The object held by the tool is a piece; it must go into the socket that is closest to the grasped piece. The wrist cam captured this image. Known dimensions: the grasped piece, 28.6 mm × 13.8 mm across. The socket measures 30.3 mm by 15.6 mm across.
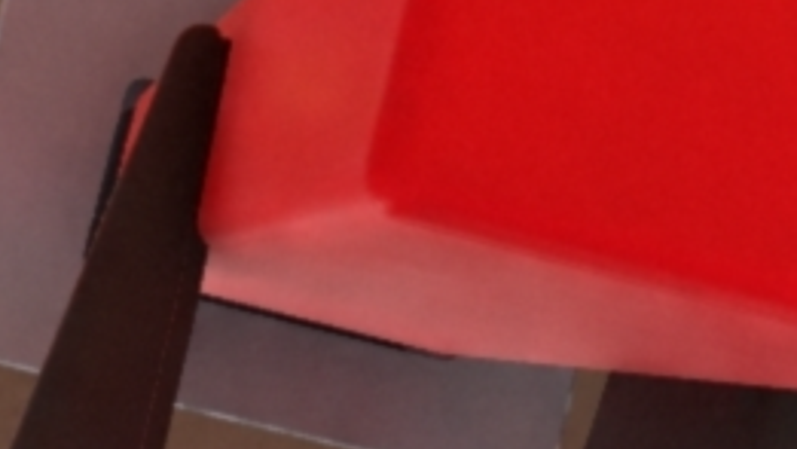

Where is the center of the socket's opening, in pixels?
[295, 220]
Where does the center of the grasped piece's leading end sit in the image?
[298, 223]
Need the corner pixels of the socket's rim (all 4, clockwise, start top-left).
[129, 73], [505, 171], [459, 365], [78, 270]
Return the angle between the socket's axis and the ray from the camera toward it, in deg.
7
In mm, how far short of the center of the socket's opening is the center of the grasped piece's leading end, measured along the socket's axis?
Unclear from nearly end-on: probably 0 to 13 mm. A side view would help.
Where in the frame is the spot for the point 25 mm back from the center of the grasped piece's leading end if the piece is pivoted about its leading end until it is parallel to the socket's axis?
[345, 208]
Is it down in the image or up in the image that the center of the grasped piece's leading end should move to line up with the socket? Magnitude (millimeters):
0.3 mm up
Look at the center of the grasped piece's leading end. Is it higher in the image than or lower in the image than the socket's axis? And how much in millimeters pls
0.3 mm lower
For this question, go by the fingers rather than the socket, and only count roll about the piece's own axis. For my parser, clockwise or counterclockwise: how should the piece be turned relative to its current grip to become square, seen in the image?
counterclockwise
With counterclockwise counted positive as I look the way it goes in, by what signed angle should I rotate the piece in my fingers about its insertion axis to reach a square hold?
2°
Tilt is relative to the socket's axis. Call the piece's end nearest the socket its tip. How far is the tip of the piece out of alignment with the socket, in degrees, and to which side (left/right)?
4 degrees, left
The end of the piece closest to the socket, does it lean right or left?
It leans left.
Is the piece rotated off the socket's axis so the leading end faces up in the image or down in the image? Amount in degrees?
0 degrees
